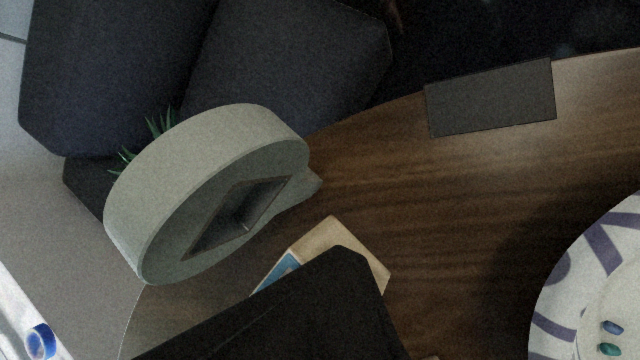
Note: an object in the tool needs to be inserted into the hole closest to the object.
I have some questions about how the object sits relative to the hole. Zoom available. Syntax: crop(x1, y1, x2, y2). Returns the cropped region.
crop(120, 90, 360, 330)
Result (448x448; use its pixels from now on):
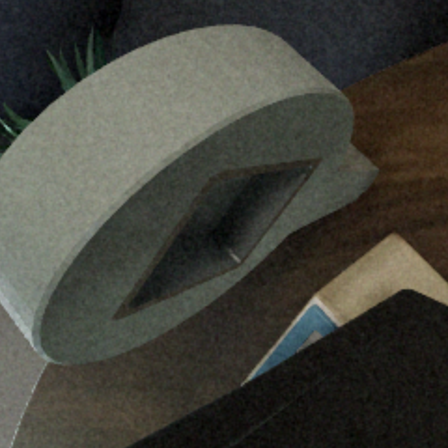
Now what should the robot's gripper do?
Turn the object 10° clockwise, as seen from its tail end. Move the object 2.2 mm to the left and 2.0 mm nearer to the camera. Then slide it straight in.
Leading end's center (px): (318, 306)
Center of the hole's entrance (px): (230, 230)
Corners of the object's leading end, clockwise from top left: (305, 299), (395, 228), (326, 311), (228, 397)
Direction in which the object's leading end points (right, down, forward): [-0.71, -0.67, 0.21]
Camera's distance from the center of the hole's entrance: 9.4 cm
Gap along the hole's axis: 22.0 mm
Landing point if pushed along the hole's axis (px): (241, 224)
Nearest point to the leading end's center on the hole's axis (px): (308, 315)
